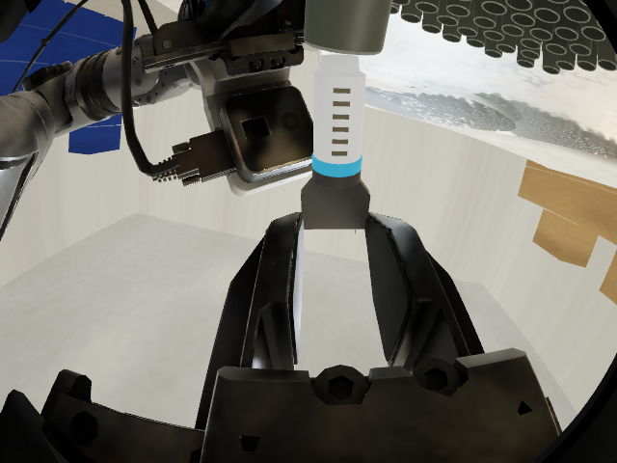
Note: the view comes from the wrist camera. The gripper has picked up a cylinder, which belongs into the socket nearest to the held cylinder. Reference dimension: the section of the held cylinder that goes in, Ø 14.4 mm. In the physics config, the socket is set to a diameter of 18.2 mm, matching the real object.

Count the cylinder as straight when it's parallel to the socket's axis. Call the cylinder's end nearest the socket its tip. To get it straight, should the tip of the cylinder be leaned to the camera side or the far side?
Lean it 10° to the camera side.
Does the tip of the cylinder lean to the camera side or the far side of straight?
It leans to the far side, by 10°.
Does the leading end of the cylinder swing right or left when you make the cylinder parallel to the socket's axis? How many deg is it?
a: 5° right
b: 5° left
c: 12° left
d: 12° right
a
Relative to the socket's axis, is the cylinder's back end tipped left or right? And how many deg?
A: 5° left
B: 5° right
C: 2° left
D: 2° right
B
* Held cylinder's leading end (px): (340, 55)
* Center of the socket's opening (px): (343, 45)
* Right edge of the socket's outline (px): (377, 50)
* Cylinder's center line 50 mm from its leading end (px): (334, 207)
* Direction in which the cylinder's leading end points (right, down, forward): [-0.01, -0.78, -0.63]
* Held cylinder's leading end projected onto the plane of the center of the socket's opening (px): (341, 44)
